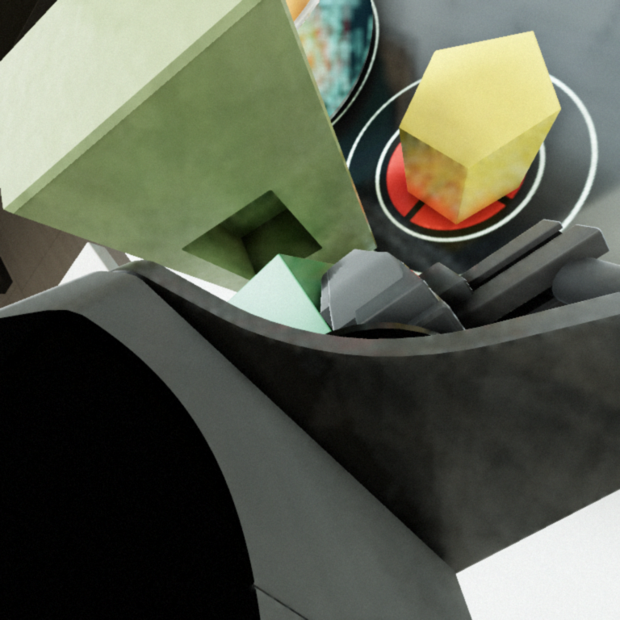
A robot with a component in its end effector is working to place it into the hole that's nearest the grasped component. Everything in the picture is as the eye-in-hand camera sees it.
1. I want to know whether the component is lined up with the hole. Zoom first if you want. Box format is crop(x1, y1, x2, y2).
crop(150, 70, 460, 380)
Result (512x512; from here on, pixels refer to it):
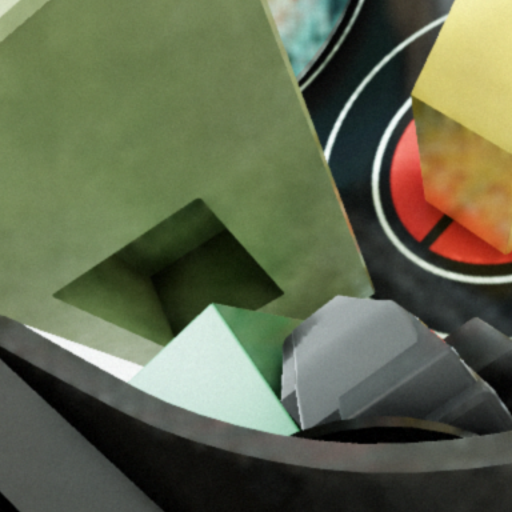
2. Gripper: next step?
Swing the component's back end 10 degrees left and 5 degrees towards the camera, pivoting on its leading end. Roll it 10 degrees clockwise, as seen from its back end. Then guide it straight in.
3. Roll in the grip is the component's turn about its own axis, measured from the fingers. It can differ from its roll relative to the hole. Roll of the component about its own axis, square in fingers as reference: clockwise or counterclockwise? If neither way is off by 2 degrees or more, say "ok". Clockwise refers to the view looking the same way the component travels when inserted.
Counterclockwise
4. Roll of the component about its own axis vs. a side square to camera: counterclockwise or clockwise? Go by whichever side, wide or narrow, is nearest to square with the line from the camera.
Counterclockwise
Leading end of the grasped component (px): (217, 358)
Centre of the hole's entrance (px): (187, 294)
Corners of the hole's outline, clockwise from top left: (50, 295), (199, 196), (285, 293), (180, 354)
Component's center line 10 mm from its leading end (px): (247, 404)
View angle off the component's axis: 73 degrees
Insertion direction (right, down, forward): [-0.39, -0.88, 0.28]
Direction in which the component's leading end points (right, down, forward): [-0.55, -0.81, 0.18]
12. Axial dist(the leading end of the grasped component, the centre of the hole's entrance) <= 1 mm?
No
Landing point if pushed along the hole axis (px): (190, 294)
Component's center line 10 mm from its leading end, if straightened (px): (238, 407)
